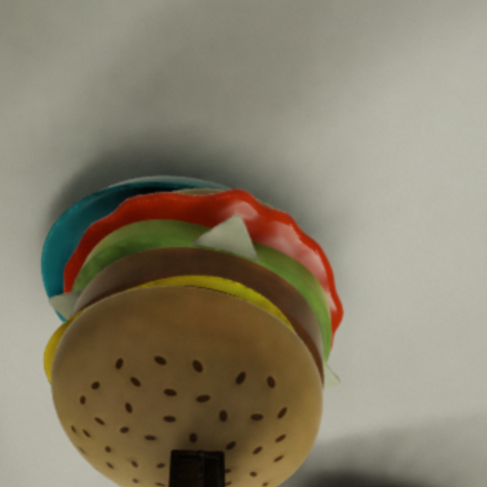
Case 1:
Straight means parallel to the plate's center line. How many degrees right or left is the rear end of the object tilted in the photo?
3° right.
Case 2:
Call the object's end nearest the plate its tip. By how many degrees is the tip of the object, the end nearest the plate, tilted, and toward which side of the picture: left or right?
3° to the left
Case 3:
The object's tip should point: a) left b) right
b
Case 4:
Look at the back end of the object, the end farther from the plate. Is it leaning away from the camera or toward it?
Toward it
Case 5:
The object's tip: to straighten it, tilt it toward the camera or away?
Toward, by 9°.
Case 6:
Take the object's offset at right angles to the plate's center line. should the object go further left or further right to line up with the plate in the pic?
further left
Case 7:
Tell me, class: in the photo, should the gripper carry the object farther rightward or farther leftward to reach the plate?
It should carry it farther leftward.
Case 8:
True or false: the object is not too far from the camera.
True
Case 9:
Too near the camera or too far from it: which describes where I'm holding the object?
Too near the camera.
